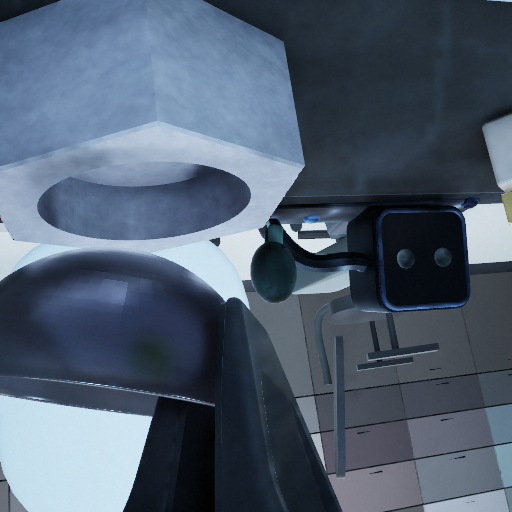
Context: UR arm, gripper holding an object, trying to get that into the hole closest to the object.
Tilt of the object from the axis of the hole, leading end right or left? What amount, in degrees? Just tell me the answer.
14 deg right

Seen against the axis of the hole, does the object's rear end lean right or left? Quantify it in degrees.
14 deg left

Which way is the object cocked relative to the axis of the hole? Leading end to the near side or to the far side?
far side

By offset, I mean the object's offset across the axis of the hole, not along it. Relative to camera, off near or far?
Near

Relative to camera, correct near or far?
Far
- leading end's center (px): (134, 255)
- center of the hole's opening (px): (148, 207)
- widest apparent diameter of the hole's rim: 214 px
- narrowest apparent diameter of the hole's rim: 78 px
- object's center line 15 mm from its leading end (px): (118, 335)
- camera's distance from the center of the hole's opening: 13.5 cm
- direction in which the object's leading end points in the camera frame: [0.11, -0.93, 0.35]

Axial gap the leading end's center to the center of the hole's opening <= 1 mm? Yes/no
no
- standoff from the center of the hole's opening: 18.9 mm
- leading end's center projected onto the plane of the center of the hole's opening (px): (126, 162)
